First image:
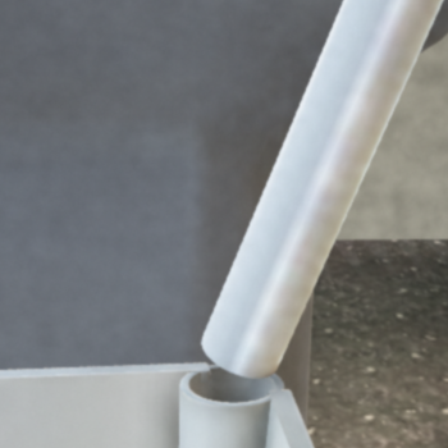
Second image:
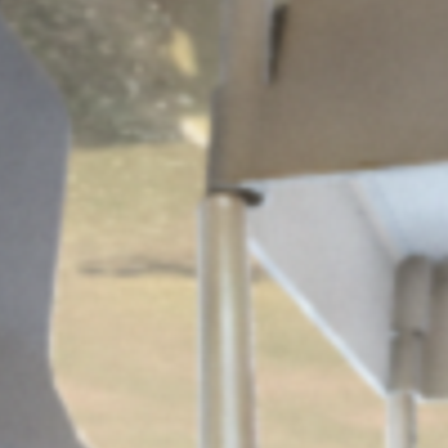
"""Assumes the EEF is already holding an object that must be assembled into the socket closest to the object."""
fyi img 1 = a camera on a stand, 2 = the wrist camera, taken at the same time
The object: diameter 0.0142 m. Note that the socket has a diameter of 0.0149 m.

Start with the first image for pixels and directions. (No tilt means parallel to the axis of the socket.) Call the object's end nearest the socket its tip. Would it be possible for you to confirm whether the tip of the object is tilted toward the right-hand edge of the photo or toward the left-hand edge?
It is tilted toward the left-hand edge.
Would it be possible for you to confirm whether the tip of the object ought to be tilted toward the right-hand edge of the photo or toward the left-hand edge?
It ought to be tilted toward the right-hand edge.
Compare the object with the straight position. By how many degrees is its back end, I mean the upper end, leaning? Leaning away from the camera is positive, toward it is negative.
-8°
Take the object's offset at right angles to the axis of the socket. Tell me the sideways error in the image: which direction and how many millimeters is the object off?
Right, 1.1 mm
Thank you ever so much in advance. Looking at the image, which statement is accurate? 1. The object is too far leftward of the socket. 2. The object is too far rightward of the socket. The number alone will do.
2
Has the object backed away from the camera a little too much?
Yes
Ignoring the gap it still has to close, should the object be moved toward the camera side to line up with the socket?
Yes
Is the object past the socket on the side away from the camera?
Yes
